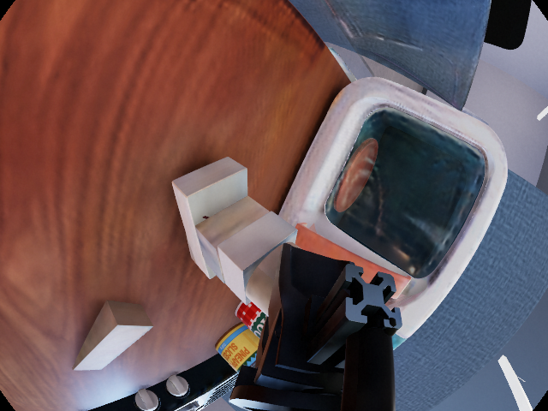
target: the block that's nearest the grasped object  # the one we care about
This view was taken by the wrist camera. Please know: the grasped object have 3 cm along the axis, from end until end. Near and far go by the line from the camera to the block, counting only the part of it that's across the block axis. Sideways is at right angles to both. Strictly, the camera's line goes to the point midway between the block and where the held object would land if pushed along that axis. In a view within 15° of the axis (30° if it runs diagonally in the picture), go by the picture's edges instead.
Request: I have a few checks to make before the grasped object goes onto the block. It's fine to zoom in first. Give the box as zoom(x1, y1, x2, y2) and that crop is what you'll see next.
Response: zoom(200, 200, 360, 360)
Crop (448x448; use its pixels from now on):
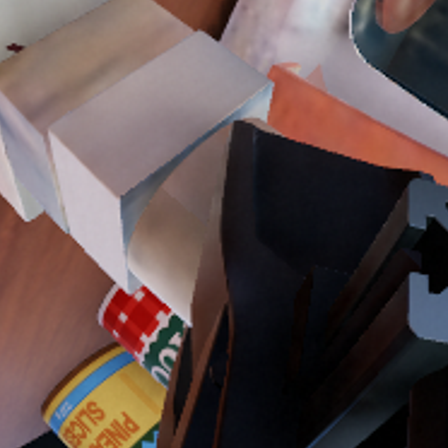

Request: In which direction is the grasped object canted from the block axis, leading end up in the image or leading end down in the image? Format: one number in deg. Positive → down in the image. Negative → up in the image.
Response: 1
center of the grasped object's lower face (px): (200, 198)
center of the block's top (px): (198, 197)
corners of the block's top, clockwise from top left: (119, 199), (276, 80), (252, 195), (128, 298)
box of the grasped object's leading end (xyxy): [125, 115, 265, 273]
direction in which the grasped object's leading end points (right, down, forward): [-0.72, -0.49, 0.49]
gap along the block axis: 1 mm
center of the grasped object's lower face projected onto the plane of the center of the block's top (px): (194, 193)
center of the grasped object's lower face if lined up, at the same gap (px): (204, 202)
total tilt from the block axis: 1°
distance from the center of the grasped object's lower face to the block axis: 2 mm
